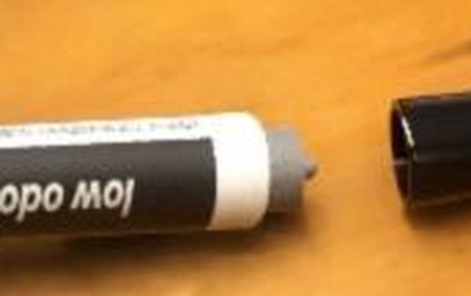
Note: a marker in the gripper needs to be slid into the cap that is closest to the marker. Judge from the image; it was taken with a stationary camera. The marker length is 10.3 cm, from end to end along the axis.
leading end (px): (317, 167)
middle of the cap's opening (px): (400, 153)
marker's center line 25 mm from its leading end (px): (167, 174)
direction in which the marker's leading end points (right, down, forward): [0.96, -0.06, 0.28]
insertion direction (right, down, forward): [0.99, -0.13, 0.08]
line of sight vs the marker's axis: 71 degrees
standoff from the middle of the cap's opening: 13 mm
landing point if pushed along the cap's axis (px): (399, 156)
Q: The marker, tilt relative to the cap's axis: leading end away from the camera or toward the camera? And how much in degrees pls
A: 12 degrees away
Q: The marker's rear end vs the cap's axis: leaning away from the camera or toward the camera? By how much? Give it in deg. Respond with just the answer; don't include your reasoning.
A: 12 degrees toward
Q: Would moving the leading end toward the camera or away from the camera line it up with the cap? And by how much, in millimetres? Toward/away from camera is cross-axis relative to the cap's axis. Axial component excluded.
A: Unclear from this view: somewhere between 4 mm toward and 8 mm away. A closer look or another angle would help.
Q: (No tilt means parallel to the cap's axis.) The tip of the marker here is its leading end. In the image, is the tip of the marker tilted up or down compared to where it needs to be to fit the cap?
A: down
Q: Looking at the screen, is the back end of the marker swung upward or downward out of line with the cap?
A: upward
